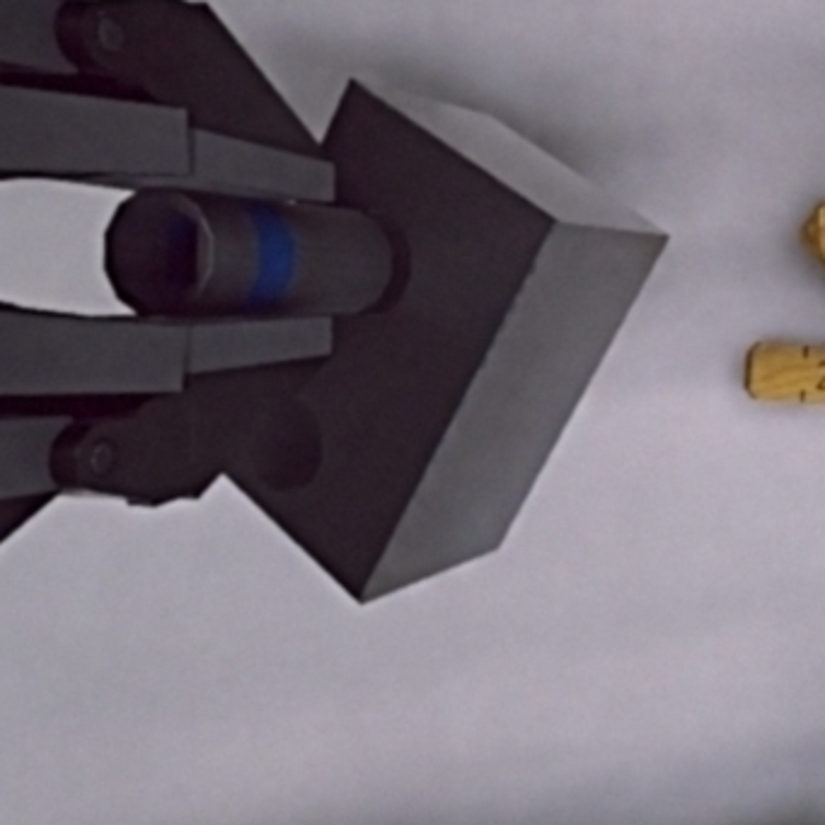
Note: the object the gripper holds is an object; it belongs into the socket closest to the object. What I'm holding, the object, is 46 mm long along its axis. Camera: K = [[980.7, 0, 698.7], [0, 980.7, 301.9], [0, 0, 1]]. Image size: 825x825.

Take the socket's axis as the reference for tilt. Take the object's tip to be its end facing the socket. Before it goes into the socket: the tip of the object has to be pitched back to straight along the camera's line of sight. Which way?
Toward the lens
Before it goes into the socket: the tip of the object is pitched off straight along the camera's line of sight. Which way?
Away from the lens
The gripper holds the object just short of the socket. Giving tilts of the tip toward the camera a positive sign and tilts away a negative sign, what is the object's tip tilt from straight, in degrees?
-9°
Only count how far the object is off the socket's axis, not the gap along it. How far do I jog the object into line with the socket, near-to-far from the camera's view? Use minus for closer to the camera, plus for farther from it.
-2.5 mm
